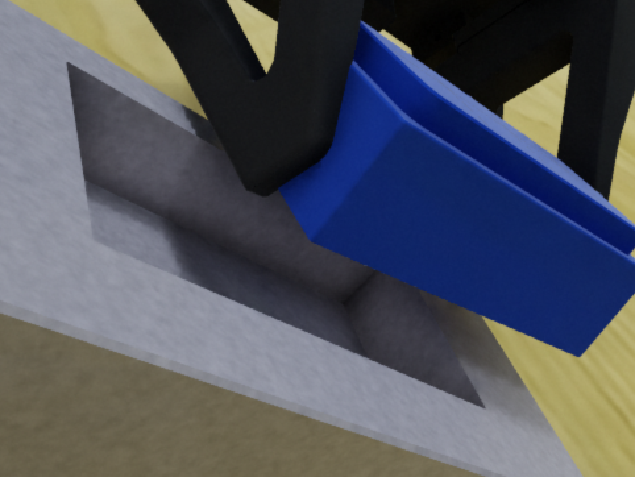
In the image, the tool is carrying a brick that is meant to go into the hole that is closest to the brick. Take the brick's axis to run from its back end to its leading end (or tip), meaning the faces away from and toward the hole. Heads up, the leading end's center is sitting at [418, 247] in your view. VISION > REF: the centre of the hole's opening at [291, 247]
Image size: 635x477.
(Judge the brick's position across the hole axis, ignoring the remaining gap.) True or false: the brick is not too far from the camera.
False

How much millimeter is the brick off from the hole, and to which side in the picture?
13.6 mm to the right

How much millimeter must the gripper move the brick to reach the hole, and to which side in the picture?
13.6 mm to the left

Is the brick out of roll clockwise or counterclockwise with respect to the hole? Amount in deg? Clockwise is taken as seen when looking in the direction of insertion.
Counterclockwise, 1°

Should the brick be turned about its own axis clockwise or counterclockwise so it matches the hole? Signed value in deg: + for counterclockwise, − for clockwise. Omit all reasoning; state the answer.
-1

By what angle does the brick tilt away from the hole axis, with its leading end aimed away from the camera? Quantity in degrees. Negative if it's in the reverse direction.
-1

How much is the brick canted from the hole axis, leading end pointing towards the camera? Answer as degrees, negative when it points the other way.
1

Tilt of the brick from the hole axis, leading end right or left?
Right

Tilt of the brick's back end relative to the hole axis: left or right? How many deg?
Left, 6°
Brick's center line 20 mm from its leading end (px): [495, 151]
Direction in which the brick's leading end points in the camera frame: [-0.61, 0.78, 0.13]
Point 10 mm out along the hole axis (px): [339, 197]
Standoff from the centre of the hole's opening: 7.7 mm
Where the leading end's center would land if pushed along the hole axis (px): [386, 279]
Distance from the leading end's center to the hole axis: 24.8 mm
